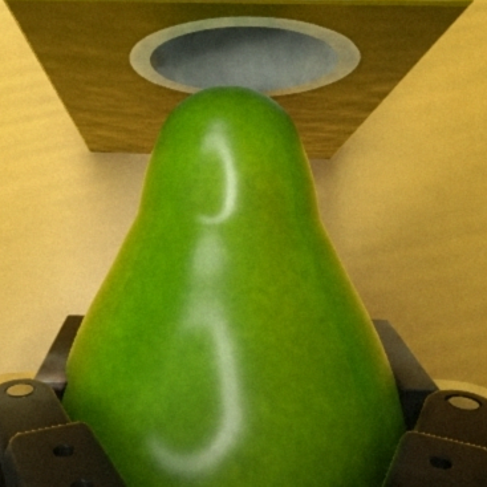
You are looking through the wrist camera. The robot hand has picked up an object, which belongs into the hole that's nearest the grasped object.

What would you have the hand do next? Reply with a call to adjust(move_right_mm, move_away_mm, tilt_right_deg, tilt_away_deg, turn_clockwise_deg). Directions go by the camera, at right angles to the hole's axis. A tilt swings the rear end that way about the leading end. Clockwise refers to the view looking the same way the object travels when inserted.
adjust(2.9, -5.0, 0, -7, 0)

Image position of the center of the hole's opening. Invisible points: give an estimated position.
(241, 63)

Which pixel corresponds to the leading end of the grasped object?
(228, 89)

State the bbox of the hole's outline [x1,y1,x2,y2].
[149, 26, 338, 91]

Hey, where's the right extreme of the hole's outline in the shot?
(337, 63)

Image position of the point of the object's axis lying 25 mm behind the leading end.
(227, 206)

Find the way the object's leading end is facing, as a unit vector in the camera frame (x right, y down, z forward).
[0.03, -0.98, 0.18]

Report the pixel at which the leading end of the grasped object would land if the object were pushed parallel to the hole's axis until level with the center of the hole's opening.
(228, 71)
